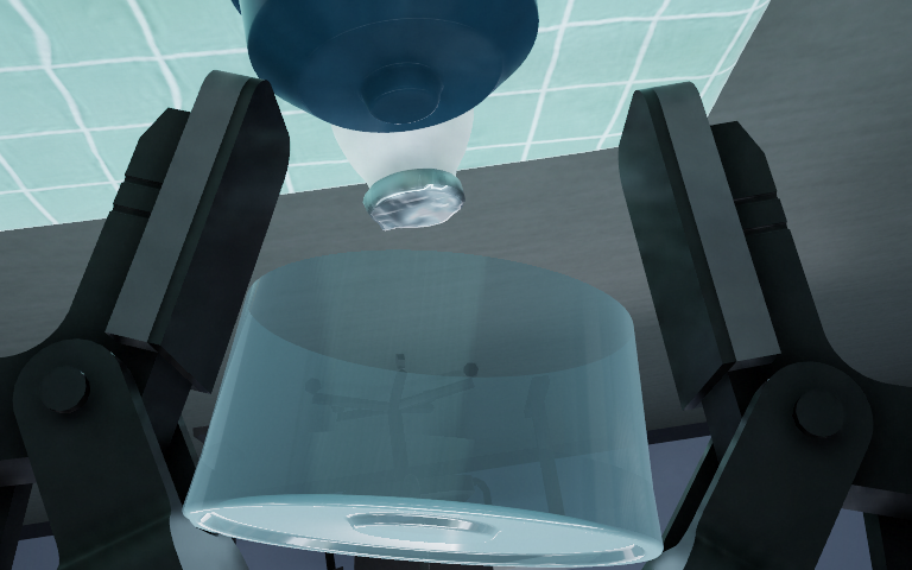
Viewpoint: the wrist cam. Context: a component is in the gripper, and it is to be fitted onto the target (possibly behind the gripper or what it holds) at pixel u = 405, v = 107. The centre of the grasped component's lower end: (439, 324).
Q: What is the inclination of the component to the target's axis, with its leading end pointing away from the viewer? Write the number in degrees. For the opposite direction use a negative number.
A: 1

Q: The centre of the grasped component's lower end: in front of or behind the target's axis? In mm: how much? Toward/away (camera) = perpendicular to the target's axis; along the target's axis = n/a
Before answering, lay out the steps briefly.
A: Leading end at (439, 324), target at (405, 107)
Gap along the axis ≈ 35.0 mm
Pushed straight on, it lands at (403, 83)
Its miss has a component of 24.7 px toward the viewer
Scale that way ≈ 3.76 px/mm
Offset = 24.7 / 3.76 = 6.6 mm
Answer: 6.6 mm in front

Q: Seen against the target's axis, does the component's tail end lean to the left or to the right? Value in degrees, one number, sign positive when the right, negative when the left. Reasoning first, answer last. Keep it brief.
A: Leading end at (439, 324)
20 mm back along its center line: (426, 486)
If it were straight, that would be at (463, 484)
The difference has a component of 36.4 px to the left
At about 8.51 px/mm, that's 36.4 / 8.51 = 4.3 mm
Its tail end leans asin(4.3 / 20) = 12° that way, so its leading end points to the right
Answer: -12

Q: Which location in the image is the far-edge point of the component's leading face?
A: (446, 376)

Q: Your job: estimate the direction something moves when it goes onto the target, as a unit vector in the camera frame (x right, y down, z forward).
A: [-0.15, -0.93, 0.34]

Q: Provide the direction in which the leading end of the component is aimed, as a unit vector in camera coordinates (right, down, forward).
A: [0.07, -0.93, 0.36]

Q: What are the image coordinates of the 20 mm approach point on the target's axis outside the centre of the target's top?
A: (424, 235)

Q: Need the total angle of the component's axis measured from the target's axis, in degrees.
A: 12
